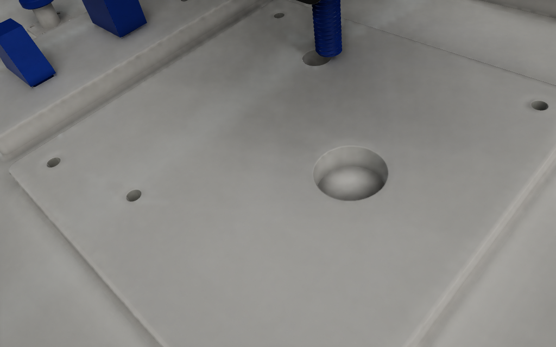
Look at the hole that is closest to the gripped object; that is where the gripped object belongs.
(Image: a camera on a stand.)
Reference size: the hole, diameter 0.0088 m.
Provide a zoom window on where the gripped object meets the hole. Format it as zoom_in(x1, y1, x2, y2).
zoom_in(290, 0, 390, 100)
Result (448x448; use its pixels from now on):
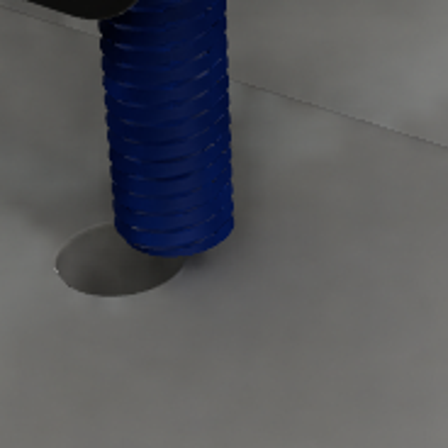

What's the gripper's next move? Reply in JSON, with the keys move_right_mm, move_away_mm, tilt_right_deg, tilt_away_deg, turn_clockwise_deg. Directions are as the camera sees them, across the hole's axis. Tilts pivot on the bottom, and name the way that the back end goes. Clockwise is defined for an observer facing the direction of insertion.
{"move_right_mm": -3.8, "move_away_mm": 0.5, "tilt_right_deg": 0, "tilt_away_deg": 0, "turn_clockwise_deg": 0}

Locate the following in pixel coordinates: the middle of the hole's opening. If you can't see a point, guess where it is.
(120, 256)

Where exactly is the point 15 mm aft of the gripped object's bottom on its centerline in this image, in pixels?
(161, 16)

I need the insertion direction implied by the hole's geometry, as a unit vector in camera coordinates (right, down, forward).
[0.14, 0.67, 0.73]

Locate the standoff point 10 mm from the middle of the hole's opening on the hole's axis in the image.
(108, 125)

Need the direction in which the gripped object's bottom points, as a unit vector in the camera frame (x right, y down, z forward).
[0.13, 0.68, 0.72]

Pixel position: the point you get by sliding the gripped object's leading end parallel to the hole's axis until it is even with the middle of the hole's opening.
(176, 254)

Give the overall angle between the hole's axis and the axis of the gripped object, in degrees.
0.5 degrees
